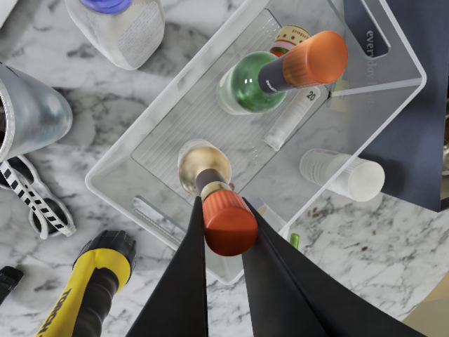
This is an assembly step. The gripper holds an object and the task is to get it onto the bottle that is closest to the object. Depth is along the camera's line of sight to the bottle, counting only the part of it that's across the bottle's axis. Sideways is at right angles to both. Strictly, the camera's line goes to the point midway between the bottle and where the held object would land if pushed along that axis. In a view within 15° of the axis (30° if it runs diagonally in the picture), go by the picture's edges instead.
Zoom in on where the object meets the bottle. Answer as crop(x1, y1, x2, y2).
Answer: crop(170, 150, 270, 250)
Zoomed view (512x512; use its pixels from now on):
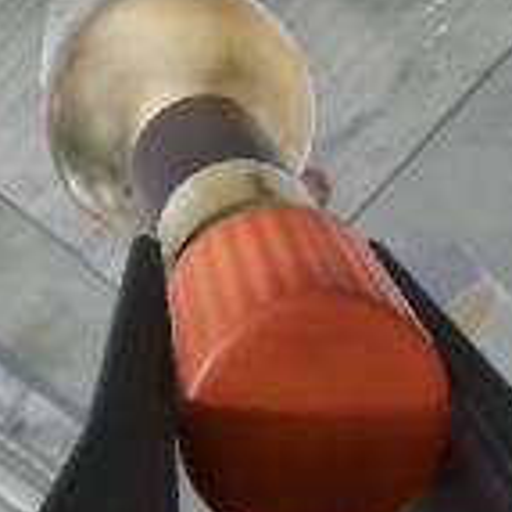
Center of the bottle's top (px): (259, 283)
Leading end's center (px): (274, 315)
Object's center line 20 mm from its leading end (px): (315, 414)
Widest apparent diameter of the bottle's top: 181 px
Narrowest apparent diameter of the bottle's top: 165 px
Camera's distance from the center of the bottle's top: 12.7 cm
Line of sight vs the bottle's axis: 24.8°
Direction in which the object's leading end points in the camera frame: [-0.18, -0.22, 0.96]
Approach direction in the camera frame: [-0.19, -0.22, 0.96]
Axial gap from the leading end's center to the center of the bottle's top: 13.2 mm
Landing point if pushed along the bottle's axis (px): (252, 267)
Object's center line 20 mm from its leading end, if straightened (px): (319, 415)
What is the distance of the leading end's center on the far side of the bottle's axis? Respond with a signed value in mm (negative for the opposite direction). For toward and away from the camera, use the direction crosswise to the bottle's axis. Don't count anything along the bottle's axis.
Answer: -2.2
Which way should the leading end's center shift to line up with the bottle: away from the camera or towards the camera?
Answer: Away
